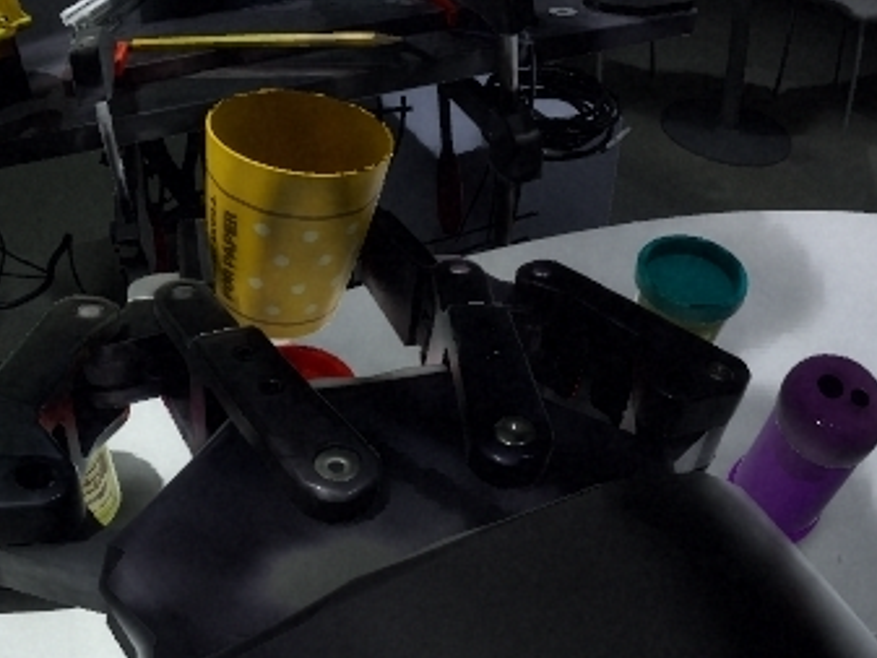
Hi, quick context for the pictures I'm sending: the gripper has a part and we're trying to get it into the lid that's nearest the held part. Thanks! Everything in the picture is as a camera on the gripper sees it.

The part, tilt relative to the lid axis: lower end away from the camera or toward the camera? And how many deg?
Away, 3.0°
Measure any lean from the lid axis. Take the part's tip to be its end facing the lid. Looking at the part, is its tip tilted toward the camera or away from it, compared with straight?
away
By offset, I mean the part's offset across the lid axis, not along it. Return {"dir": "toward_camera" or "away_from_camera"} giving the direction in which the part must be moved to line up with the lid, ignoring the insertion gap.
{"dir": "toward_camera"}
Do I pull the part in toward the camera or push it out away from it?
Pull it in toward the camera, 6 mm.
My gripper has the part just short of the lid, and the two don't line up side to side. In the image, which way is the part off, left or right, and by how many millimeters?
Right, 1 mm
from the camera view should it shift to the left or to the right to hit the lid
to the left
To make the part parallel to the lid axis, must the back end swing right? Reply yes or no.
No
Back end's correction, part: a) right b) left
b
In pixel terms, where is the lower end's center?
(273, 297)
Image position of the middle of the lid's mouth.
(281, 398)
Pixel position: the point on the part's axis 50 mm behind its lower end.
(299, 146)
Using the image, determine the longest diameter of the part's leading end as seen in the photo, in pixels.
128 px
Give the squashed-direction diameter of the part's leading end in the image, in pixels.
83 px
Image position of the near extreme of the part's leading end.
(278, 343)
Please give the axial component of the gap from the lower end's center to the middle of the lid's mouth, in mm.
38 mm
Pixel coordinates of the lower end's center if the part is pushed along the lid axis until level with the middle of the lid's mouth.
(284, 384)
